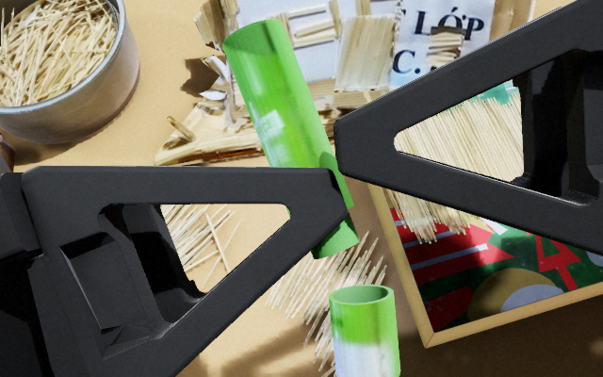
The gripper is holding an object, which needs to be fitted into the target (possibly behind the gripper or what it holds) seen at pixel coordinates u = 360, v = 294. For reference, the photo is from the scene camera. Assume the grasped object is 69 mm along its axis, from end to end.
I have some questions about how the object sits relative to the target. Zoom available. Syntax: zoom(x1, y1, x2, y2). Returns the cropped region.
zoom(160, 37, 500, 377)
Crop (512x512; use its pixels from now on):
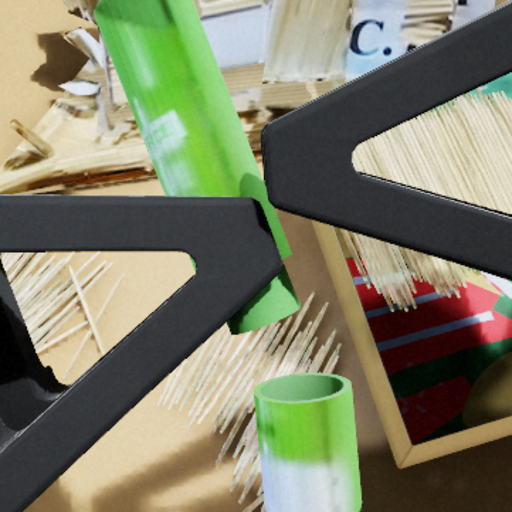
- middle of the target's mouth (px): [302, 387]
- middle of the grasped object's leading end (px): [266, 320]
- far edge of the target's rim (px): [300, 375]
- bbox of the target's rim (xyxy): [261, 374, 343, 400]
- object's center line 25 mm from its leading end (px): [219, 201]
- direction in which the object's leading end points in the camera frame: [0.37, 0.93, 0.01]
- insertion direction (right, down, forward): [0.11, 0.99, 0.11]
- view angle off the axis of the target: 73°
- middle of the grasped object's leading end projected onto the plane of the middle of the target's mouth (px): [272, 384]

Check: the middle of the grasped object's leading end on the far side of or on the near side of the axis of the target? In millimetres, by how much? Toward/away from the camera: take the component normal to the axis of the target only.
4 mm to the far side

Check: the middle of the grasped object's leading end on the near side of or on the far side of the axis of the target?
far side

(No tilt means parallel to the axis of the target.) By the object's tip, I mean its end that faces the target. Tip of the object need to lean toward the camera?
No

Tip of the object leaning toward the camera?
Yes

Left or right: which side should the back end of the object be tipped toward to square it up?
Right

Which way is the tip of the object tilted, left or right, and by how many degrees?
Right, 16 degrees

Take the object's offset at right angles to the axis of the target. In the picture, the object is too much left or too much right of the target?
Too much left

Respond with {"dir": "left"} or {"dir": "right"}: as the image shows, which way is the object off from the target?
{"dir": "left"}
